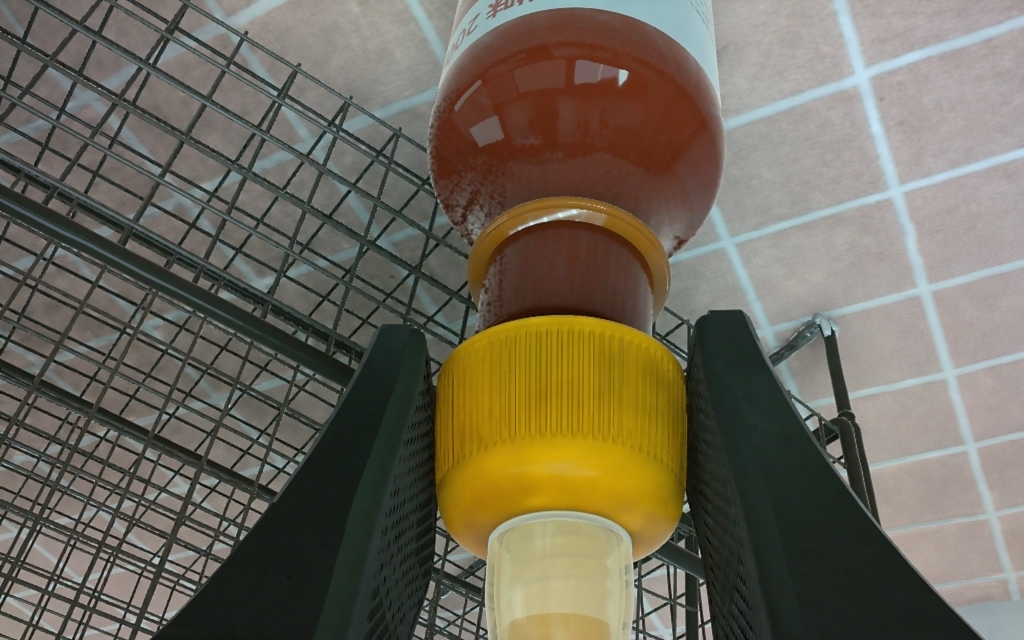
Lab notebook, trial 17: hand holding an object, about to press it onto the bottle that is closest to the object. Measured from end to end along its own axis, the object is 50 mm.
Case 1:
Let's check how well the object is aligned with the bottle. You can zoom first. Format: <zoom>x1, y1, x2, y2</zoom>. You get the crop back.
<zoom>330, 100, 870, 640</zoom>
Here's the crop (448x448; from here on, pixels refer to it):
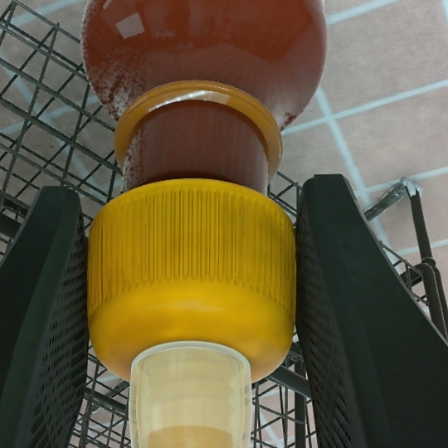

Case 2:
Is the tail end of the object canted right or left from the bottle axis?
right

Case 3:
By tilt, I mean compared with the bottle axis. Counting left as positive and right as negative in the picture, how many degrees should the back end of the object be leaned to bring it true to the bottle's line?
3.9°

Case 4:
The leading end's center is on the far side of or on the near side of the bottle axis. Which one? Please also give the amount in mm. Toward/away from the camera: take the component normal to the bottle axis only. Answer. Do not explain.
2 mm to the near side

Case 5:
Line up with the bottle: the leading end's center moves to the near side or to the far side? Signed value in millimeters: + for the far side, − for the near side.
2

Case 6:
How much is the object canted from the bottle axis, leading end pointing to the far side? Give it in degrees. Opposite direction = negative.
-8.6

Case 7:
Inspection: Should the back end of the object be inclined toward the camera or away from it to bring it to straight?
The back end should be inclined 8.6° toward the camera.
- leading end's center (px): (191,239)
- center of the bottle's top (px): (190,224)
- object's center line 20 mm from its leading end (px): (192,355)
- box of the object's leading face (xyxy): [88, 176, 295, 290]
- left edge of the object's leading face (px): (88,236)
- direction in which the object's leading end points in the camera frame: [0.02, -0.80, 0.60]
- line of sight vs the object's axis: 56.6°
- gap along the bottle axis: 5 mm
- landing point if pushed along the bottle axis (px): (193,216)
